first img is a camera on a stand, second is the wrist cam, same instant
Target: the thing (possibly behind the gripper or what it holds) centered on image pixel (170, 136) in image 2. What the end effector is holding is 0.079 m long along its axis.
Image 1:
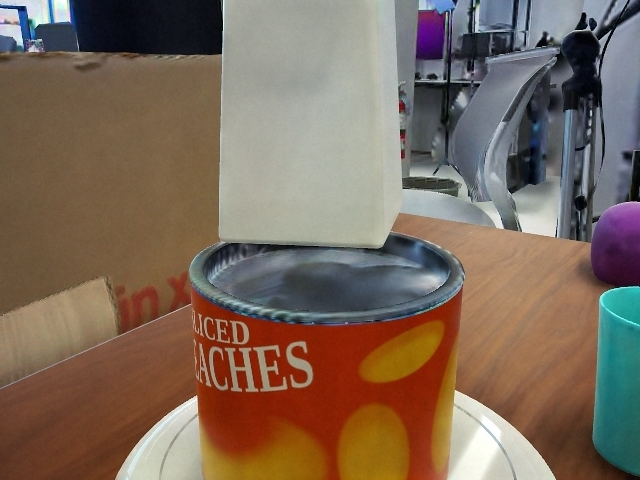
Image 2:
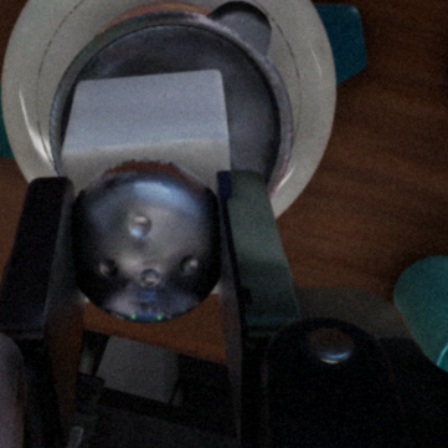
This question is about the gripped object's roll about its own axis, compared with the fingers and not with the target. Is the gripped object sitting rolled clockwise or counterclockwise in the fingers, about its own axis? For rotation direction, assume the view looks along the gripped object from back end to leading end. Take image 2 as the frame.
counterclockwise
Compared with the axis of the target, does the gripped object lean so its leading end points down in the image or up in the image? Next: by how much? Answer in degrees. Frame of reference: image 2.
2 degrees down
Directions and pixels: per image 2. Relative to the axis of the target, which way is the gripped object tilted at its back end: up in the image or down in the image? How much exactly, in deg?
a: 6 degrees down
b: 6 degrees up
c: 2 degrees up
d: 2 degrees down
c
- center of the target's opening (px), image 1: (326, 261)
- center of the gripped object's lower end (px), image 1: (318, 224)
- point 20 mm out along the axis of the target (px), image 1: (327, 178)
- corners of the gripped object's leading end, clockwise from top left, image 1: (216, 244), (270, 204), (403, 208), (383, 250)
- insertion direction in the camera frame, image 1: [-0.01, 0.96, 0.29]
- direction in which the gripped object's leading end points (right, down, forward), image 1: [0.03, 0.96, 0.28]
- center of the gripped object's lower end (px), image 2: (153, 144)
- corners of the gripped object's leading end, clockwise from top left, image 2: (76, 80), (220, 68), (228, 205), (91, 215)
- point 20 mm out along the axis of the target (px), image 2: (171, 157)
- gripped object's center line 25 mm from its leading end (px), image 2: (151, 169)
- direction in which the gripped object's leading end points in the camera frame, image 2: [0.05, -0.27, 0.96]
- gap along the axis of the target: 10 mm
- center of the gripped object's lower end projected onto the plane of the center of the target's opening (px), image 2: (154, 134)
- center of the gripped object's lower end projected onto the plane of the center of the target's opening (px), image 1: (318, 266)
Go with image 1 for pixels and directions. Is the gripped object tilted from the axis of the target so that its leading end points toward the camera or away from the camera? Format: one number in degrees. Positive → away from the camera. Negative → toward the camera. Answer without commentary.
0
